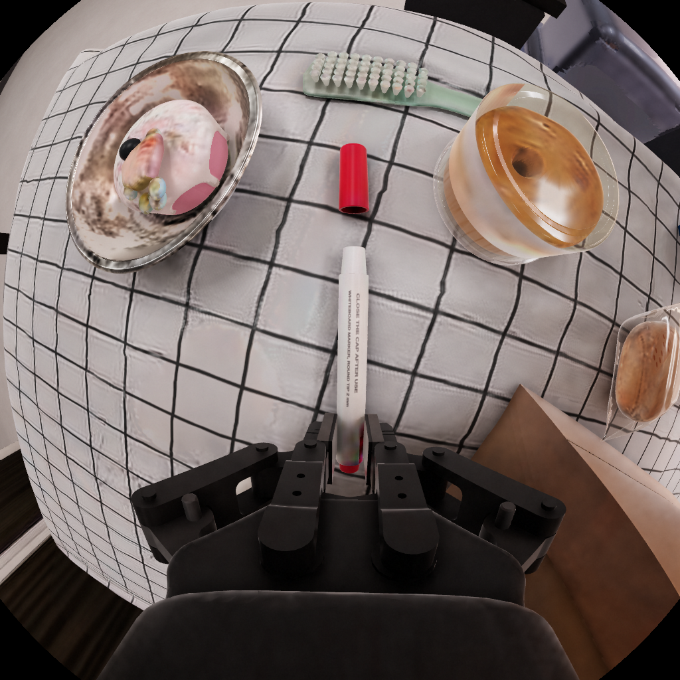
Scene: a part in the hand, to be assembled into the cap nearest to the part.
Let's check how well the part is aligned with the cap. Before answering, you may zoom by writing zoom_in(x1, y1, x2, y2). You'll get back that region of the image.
zoom_in(230, 170, 420, 360)
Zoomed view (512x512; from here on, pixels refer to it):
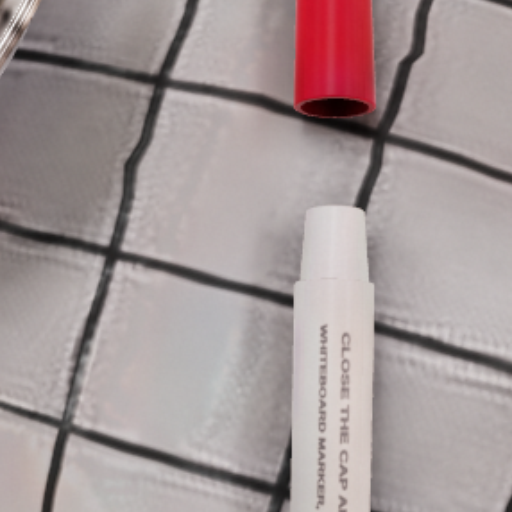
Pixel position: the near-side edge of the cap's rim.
[334, 98]
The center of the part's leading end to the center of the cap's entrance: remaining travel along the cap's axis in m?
0.021 m
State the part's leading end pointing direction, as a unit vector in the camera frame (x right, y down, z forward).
[0.02, -1.00, -0.08]
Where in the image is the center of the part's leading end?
[335, 211]
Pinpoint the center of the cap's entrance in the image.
[334, 107]
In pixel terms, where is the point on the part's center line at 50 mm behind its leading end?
[331, 475]
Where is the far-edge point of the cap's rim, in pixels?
[334, 116]
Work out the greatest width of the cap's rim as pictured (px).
69 px
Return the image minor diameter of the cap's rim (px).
18 px
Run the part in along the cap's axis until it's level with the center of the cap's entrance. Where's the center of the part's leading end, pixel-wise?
[334, 104]
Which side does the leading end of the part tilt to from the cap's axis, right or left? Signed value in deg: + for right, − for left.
1
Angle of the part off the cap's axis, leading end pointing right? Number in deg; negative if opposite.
1
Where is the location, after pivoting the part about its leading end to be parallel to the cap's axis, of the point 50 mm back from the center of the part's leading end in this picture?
[334, 472]
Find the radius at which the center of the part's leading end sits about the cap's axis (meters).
0.002 m
